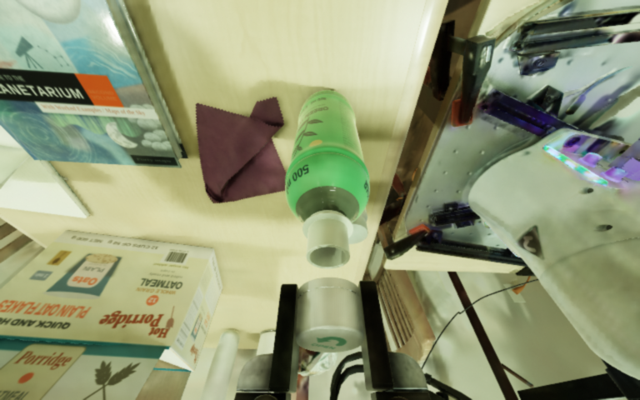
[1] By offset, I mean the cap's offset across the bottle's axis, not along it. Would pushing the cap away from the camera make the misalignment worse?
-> No

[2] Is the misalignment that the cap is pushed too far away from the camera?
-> No

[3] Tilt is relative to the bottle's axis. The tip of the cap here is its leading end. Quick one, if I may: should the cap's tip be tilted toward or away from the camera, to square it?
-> Toward

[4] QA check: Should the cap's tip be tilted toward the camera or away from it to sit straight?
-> The tip should be tilted 3° toward the camera.
